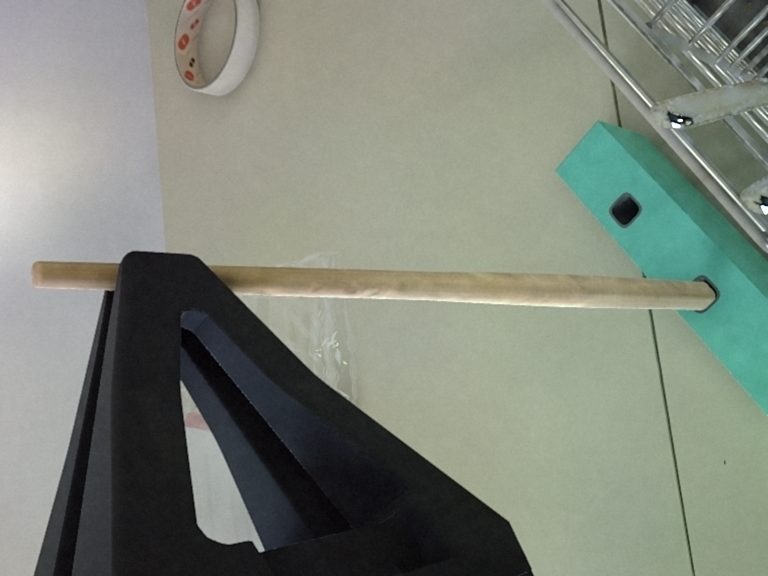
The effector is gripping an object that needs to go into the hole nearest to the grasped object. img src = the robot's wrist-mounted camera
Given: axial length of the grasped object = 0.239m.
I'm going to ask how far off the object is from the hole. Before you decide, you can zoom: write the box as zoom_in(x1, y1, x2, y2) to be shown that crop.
zoom_in(668, 240, 768, 340)
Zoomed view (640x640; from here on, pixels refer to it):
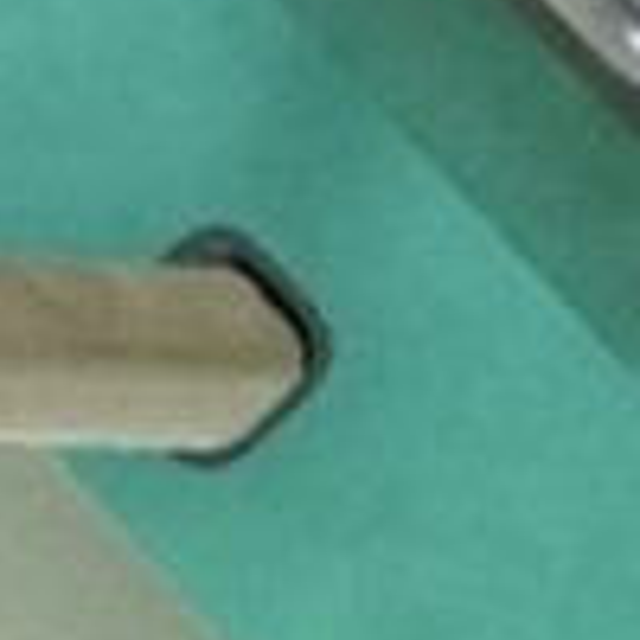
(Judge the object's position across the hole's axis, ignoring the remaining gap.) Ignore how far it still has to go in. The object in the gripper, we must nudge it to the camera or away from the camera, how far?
Away from the camera, 3.2 mm.
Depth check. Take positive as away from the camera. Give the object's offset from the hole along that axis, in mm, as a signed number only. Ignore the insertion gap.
-3.2
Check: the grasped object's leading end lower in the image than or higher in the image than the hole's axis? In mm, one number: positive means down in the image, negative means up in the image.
0.6
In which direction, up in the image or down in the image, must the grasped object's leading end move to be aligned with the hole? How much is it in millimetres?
up, 0.6 mm
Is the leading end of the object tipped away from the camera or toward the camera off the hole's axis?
toward
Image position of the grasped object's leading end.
(223, 357)
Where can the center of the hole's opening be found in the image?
(211, 347)
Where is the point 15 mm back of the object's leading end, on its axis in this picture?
(99, 353)
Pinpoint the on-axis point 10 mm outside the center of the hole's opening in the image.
(137, 344)
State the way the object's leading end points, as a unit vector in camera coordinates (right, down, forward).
[0.73, 0.02, 0.68]
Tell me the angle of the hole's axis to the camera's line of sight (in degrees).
23 degrees
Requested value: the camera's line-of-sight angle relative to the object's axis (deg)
25 degrees
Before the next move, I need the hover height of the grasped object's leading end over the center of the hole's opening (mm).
5.8 mm
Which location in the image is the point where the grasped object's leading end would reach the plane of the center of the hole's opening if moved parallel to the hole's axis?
(264, 359)
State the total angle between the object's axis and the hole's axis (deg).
2 degrees
